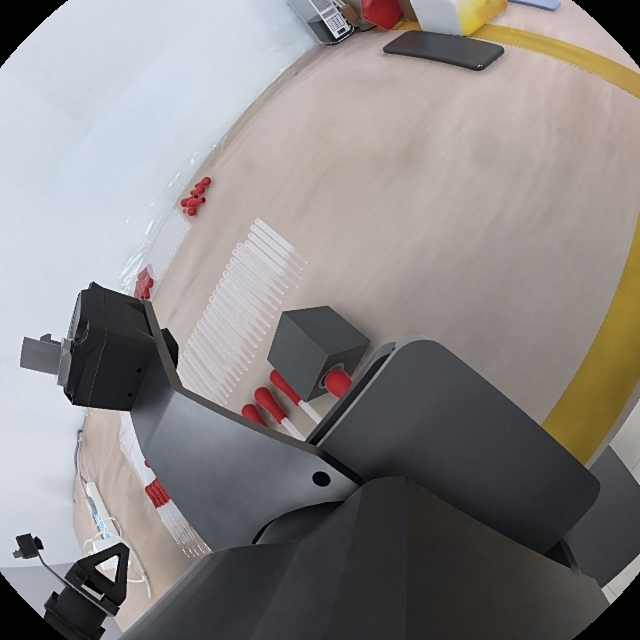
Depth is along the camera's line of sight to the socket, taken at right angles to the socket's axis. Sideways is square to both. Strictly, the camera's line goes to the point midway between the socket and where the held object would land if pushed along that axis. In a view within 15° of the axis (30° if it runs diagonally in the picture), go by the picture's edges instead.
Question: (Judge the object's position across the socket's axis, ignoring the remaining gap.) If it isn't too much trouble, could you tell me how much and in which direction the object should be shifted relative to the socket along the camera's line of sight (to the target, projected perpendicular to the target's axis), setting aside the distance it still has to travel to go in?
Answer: 7.3 mm away from the camera
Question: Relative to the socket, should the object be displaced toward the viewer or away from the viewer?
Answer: Away from the viewer
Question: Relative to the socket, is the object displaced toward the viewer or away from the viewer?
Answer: Toward the viewer
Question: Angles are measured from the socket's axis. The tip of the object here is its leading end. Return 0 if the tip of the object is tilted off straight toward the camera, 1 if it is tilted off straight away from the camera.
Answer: 1
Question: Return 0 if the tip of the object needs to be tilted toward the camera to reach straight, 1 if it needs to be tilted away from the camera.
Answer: 0
